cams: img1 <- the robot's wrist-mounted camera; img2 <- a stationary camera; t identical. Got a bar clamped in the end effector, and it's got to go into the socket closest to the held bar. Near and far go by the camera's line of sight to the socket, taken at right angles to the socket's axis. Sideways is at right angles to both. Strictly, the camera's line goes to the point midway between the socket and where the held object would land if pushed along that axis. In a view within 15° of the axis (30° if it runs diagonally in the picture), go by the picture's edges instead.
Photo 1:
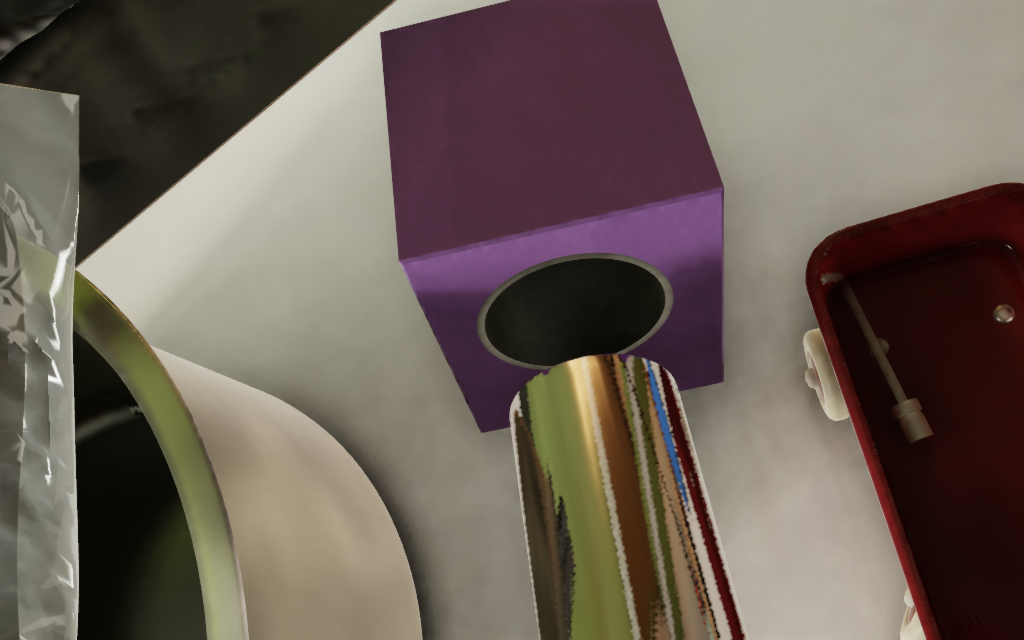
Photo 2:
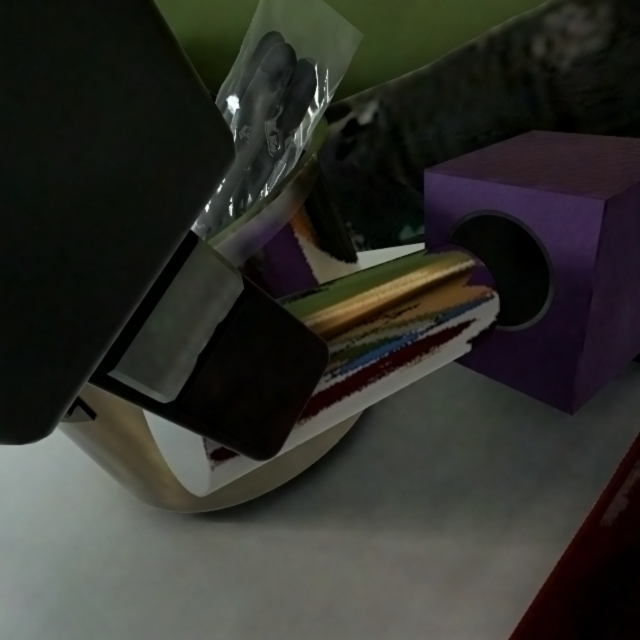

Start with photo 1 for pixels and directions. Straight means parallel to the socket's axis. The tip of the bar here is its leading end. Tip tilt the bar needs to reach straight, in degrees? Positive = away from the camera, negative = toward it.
-5°

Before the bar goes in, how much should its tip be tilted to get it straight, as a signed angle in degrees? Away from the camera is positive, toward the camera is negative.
-5°

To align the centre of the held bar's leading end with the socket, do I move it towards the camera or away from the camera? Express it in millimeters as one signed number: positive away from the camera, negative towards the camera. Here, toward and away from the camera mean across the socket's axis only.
-0.4

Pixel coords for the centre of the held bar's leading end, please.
(593, 405)

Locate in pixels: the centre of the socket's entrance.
(575, 316)

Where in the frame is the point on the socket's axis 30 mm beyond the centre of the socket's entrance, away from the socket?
(608, 470)

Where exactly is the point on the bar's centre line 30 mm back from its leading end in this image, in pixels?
(628, 574)

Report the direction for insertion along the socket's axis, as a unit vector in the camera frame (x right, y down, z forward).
[-0.13, -0.81, 0.57]

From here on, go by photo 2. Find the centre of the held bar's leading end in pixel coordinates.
(452, 297)

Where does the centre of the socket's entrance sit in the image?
(493, 272)

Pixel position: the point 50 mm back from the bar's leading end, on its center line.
(297, 365)

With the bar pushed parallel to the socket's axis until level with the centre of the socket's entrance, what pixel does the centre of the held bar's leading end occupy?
(493, 273)

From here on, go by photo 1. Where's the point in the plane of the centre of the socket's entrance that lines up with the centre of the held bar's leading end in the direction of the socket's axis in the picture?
(575, 317)

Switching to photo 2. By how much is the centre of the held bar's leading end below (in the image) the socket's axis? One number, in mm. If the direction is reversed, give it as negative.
0.2

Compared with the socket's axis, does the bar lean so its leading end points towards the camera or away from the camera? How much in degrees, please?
Away, 3°

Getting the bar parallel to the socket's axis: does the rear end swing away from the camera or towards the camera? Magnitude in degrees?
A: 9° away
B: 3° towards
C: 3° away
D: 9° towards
C
